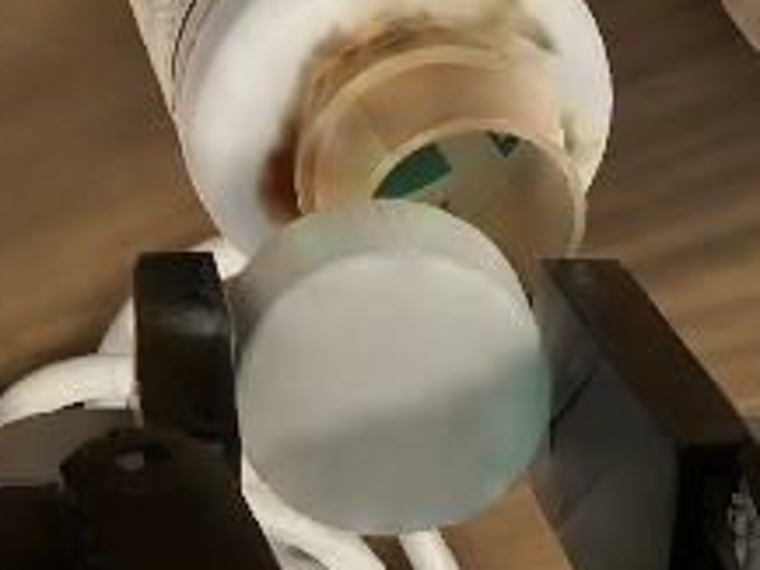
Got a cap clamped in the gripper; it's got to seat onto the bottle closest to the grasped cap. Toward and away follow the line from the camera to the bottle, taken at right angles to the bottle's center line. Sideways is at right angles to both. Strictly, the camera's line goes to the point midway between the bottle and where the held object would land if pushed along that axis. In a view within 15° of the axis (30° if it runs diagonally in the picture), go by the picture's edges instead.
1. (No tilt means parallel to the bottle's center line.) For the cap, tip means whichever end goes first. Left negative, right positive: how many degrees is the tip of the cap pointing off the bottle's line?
2.7°
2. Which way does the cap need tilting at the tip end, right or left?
Left
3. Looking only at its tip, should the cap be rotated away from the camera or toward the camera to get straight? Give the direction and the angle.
Toward the camera, 8.0°
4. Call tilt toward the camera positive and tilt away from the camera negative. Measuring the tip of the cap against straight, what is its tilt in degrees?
-8.0°
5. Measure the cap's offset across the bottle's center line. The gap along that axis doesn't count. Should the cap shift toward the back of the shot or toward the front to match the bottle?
Toward the front
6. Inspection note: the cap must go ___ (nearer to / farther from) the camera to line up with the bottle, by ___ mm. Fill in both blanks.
Nearer to, 4 mm
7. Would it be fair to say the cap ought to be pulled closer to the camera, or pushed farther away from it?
pulled
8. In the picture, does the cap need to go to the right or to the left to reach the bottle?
It needs to go to the right.
